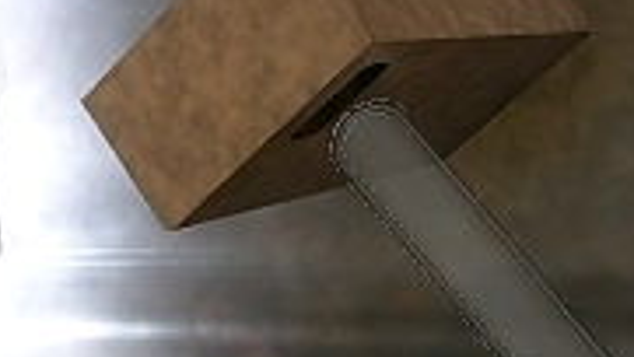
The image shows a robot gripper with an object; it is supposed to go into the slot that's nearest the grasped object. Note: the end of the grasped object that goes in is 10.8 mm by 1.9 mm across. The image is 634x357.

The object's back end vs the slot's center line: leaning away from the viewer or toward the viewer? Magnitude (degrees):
1° away
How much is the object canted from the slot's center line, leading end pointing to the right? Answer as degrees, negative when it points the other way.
-5
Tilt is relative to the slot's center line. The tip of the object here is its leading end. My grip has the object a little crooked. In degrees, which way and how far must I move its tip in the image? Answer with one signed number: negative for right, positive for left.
-5°
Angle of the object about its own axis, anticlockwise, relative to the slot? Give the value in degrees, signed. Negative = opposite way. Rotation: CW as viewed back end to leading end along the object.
-25
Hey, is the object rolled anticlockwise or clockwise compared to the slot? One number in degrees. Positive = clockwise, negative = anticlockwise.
25
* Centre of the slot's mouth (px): (340, 101)
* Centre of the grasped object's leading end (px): (348, 112)
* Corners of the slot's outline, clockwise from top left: (284, 141), (367, 64), (394, 61), (314, 136)
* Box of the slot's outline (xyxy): [284, 61, 394, 141]
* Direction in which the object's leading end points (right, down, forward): [-0.65, -0.75, 0.13]
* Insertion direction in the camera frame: [-0.58, -0.80, 0.16]
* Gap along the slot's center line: 1.8 mm
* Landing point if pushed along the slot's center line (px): (340, 100)
